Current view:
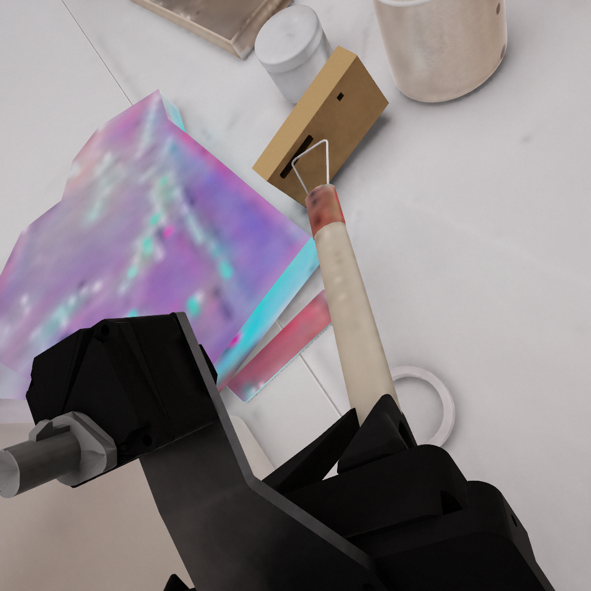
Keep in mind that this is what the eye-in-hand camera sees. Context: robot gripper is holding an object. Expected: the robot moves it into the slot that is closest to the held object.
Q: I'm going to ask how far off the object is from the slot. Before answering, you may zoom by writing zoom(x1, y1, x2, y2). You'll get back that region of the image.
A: zoom(240, 50, 460, 270)
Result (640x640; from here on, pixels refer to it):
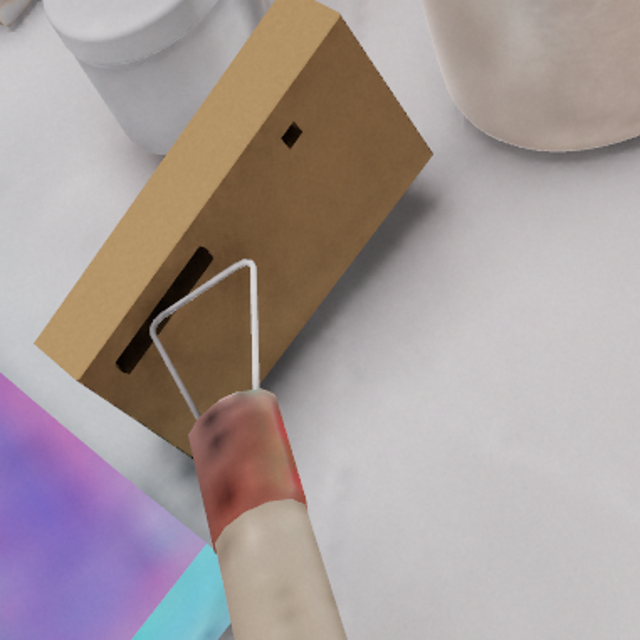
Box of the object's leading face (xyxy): [152, 255, 246, 320]
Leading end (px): [199, 288]
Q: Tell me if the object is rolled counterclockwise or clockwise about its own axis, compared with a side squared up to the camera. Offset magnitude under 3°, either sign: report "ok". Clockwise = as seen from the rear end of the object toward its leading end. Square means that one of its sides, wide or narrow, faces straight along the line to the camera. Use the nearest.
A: Counterclockwise
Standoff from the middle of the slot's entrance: 6.2 mm
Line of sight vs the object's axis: 34.3°
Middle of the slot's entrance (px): [163, 311]
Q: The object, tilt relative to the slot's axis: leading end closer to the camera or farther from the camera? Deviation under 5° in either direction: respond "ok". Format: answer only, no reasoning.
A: Farther
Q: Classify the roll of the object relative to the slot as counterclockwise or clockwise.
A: Clockwise
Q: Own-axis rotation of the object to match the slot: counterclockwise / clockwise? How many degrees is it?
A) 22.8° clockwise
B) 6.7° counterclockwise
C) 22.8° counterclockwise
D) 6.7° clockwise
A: B
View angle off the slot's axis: 47.5°
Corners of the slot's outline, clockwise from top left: [201, 243], [215, 256], [128, 376], [113, 365]
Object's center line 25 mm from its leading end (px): [214, 347]
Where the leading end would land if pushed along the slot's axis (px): [184, 277]
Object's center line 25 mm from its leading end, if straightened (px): [261, 334]
